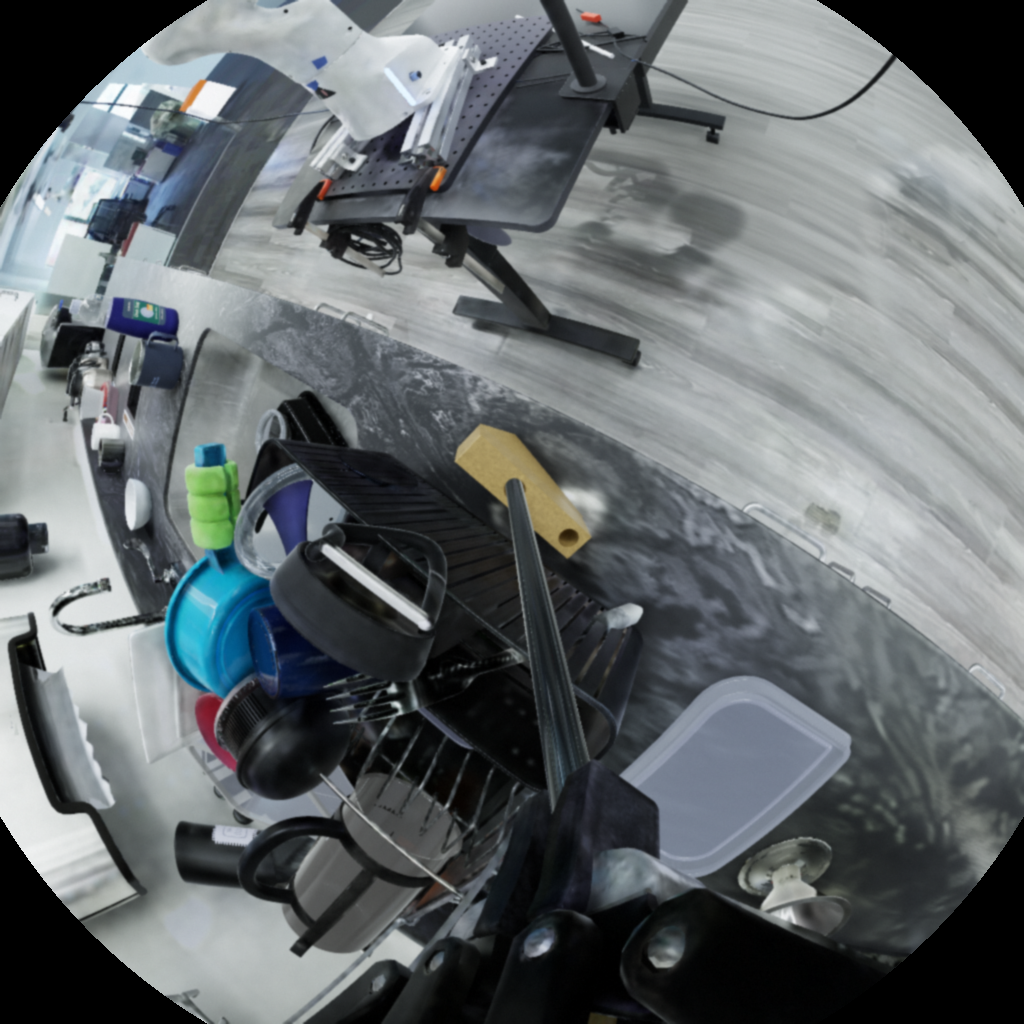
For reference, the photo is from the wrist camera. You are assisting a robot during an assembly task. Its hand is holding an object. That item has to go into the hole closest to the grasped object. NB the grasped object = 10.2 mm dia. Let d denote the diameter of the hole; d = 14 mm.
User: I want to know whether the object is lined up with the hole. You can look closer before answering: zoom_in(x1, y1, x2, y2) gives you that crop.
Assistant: zoom_in(460, 430, 560, 530)
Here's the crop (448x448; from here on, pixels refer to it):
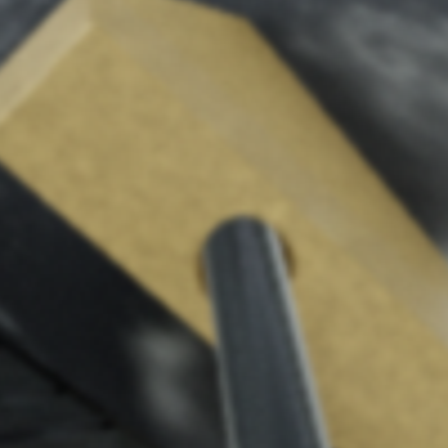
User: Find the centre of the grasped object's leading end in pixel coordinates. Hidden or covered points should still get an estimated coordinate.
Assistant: (241, 251)
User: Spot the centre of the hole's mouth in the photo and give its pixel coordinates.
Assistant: (245, 268)
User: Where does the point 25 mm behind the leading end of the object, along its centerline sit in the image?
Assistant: (255, 323)
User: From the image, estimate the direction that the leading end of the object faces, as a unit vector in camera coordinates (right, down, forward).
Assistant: [-0.06, -0.40, 0.91]
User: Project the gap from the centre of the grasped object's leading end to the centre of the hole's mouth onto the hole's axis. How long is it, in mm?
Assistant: 11.3 mm
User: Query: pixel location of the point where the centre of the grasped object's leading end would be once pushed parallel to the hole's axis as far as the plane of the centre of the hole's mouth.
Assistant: (236, 223)
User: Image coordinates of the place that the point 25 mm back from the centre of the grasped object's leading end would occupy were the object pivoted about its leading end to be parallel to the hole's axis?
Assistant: (255, 323)
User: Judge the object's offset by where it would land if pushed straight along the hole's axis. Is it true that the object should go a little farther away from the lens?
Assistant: Yes
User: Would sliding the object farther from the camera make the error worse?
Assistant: No
